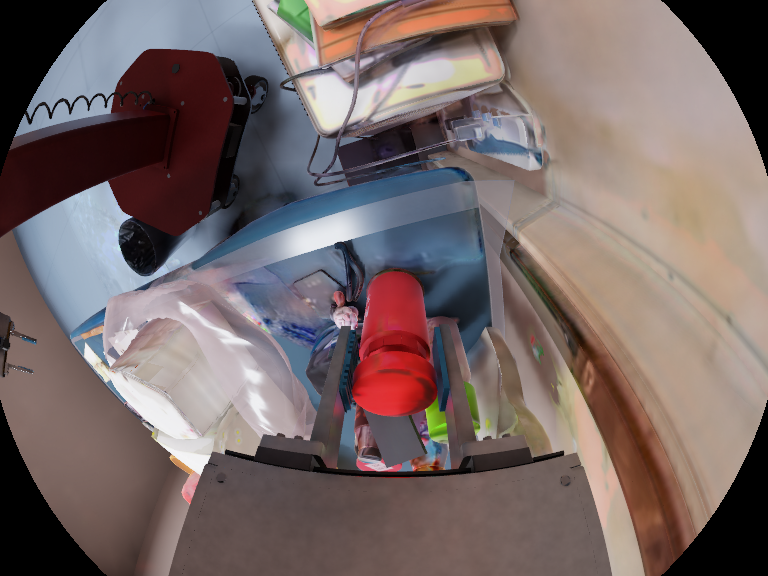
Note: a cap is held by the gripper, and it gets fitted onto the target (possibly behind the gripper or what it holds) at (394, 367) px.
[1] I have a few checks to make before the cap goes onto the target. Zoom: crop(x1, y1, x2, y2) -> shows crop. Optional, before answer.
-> crop(350, 270, 490, 410)
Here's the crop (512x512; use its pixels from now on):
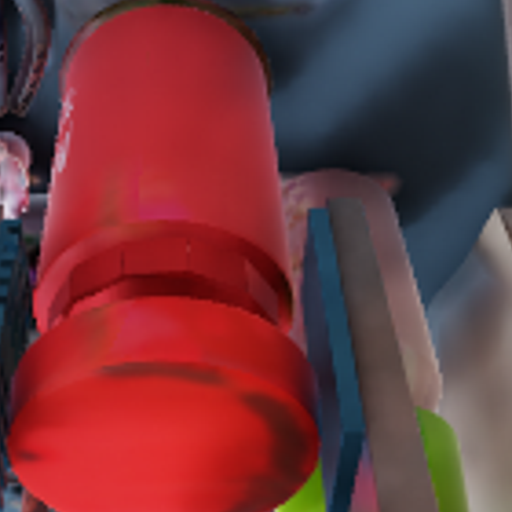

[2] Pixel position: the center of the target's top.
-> (164, 355)

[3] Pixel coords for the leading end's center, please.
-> (164, 398)

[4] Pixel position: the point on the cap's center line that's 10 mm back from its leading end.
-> (163, 450)

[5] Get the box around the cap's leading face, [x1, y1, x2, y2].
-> [12, 293, 317, 480]

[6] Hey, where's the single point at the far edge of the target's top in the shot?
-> (163, 426)

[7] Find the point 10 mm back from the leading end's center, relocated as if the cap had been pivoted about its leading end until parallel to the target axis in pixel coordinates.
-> (164, 449)

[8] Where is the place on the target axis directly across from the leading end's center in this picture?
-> (163, 433)

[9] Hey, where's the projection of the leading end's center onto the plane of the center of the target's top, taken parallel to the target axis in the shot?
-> (165, 318)

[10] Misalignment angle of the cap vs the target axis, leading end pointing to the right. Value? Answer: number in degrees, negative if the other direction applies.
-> 0

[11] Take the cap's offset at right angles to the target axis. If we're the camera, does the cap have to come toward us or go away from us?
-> away from us

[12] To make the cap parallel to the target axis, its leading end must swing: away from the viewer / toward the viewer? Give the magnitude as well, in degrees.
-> away, 1 degree
